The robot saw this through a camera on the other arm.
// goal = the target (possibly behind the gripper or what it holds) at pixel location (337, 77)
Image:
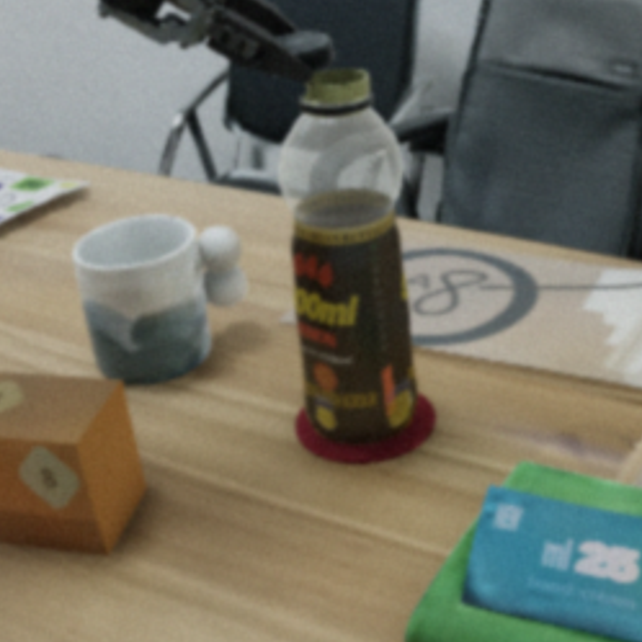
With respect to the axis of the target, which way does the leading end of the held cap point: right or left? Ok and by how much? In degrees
right, 3°

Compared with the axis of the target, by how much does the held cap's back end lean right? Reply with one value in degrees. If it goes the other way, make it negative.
-3

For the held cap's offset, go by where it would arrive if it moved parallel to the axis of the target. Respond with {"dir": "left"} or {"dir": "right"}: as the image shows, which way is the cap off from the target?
{"dir": "left"}
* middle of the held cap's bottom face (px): (297, 64)
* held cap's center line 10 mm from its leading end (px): (295, 47)
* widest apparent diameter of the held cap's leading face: 73 px
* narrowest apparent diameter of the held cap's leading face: 23 px
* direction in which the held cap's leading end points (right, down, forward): [0.01, 0.82, 0.57]
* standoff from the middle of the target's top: 0.89 cm
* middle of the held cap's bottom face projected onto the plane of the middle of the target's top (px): (298, 79)
